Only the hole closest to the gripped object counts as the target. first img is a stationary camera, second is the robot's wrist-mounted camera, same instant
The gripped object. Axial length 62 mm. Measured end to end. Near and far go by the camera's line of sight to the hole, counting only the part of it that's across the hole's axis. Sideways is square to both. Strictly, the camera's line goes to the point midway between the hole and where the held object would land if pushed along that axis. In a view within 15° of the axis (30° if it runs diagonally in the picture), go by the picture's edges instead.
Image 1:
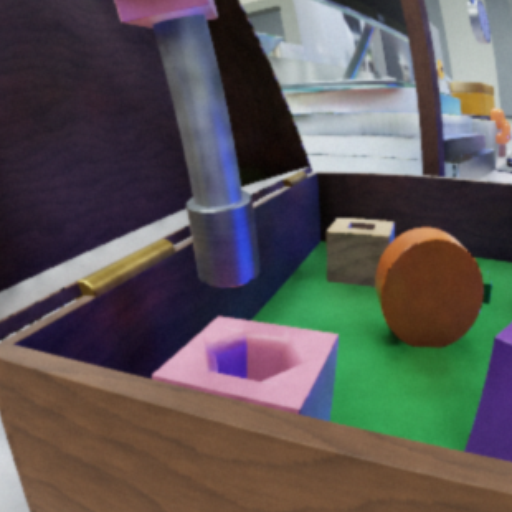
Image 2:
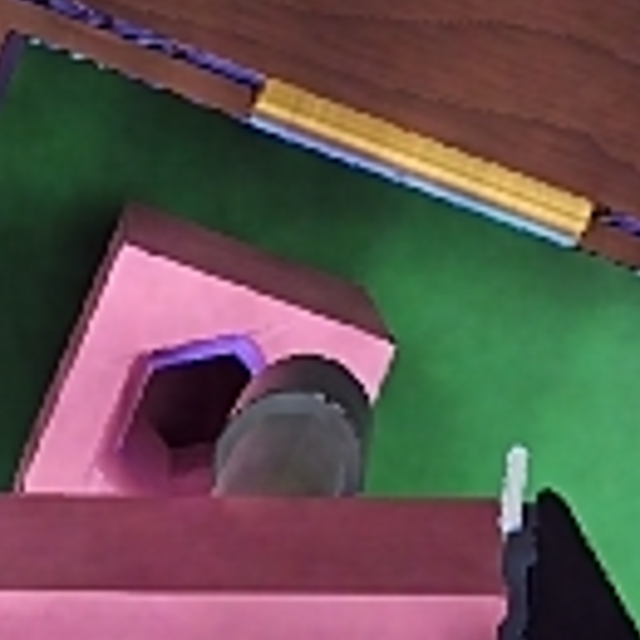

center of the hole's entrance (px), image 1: (252, 353)
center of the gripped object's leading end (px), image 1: (229, 272)
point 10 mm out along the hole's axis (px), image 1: (251, 299)
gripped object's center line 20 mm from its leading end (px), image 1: (212, 164)
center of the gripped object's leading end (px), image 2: (304, 425)
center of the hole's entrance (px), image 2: (203, 439)
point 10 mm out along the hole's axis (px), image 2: (206, 472)
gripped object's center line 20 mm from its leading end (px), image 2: (280, 489)
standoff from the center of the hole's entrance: 12 mm
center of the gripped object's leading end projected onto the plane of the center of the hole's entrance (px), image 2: (294, 389)
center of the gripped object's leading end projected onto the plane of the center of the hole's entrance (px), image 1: (232, 334)

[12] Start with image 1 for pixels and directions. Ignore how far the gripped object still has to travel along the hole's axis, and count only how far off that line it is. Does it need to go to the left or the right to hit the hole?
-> right

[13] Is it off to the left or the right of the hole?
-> left

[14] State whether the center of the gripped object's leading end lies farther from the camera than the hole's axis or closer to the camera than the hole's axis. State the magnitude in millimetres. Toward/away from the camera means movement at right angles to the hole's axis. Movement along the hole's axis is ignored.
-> 8 mm farther

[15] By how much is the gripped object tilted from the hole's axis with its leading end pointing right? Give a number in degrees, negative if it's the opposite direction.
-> 2.5

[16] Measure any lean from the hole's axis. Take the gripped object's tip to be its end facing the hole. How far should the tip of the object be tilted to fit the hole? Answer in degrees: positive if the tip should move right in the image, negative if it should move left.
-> -2.5°

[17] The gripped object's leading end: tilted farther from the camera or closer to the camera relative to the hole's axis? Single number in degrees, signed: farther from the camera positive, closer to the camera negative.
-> 8.8

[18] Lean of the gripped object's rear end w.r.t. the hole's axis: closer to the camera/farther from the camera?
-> closer
